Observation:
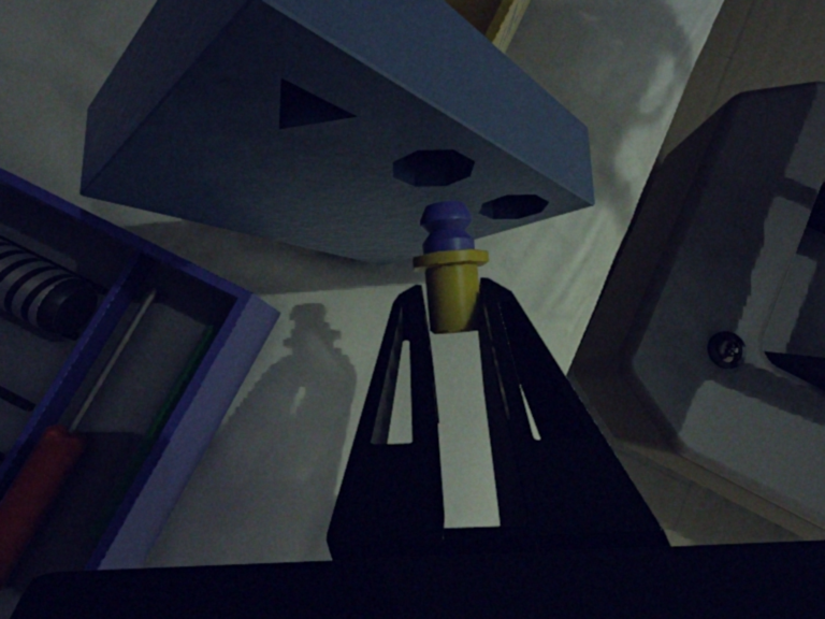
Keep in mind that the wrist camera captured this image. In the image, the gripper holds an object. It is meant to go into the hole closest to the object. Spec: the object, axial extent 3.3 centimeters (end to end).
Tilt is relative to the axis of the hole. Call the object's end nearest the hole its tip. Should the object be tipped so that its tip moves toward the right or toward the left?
Its tip should move toward the right.

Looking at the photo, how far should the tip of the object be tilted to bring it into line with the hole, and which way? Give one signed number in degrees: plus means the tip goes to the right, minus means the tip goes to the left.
3°

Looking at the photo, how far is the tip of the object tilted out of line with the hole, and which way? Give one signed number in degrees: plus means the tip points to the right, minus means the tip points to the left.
-3°

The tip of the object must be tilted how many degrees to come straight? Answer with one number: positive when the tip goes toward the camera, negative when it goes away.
-8°

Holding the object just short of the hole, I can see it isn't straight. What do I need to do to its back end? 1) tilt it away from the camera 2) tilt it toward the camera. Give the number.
2

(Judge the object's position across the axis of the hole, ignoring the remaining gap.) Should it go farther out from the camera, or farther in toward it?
Farther in toward the camera, 6.4 mm.

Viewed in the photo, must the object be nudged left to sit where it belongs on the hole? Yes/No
Yes

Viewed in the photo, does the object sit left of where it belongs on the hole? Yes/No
No
